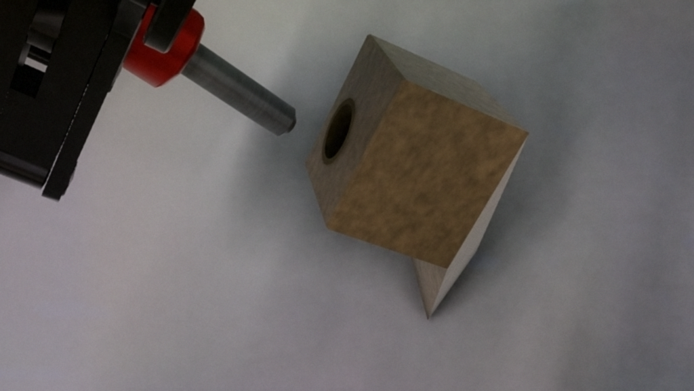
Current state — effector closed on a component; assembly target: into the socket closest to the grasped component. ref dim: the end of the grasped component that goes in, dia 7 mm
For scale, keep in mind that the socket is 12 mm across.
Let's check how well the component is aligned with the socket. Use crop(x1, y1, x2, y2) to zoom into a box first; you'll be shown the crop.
crop(100, 0, 400, 300)
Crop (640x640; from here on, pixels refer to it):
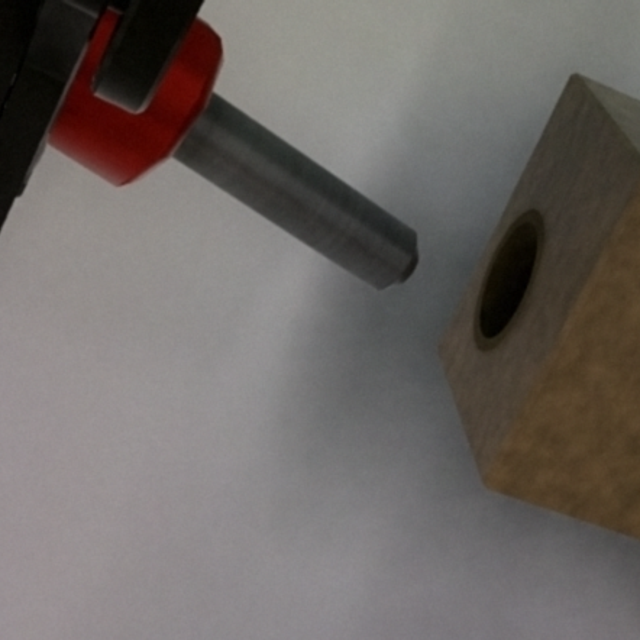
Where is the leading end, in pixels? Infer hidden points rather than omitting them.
[406, 268]
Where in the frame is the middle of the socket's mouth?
[507, 280]
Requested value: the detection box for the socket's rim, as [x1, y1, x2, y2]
[479, 222, 537, 338]
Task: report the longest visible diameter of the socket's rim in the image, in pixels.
123 px
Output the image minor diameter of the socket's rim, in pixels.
40 px
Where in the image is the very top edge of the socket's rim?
[529, 222]
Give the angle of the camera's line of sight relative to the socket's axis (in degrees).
71°
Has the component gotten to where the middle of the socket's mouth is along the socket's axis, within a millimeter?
no
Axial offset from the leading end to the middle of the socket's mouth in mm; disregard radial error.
8.8 mm
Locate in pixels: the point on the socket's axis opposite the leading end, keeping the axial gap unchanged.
[425, 248]
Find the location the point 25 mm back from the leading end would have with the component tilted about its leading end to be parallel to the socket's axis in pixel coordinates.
[160, 174]
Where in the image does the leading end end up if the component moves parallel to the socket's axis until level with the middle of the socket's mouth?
[486, 298]
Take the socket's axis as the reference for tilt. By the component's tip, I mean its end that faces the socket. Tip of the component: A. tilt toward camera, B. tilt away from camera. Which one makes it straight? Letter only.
A
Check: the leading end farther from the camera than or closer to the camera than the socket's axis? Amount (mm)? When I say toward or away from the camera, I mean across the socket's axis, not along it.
farther, 4.1 mm
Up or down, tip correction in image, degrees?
Up 12°
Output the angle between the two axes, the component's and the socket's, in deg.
15°
